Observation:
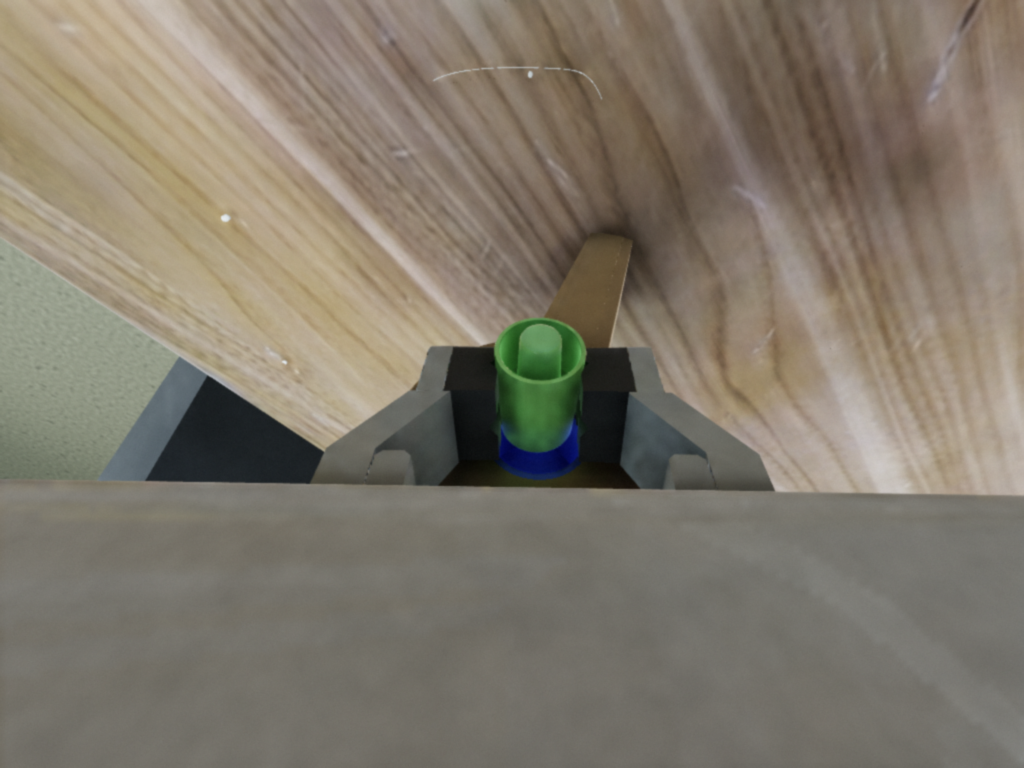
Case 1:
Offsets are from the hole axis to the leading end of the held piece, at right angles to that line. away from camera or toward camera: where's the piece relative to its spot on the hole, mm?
away from camera, 2 mm
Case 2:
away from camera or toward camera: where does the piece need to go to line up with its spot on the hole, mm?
toward camera, 2 mm
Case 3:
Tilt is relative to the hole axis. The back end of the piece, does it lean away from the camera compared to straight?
No
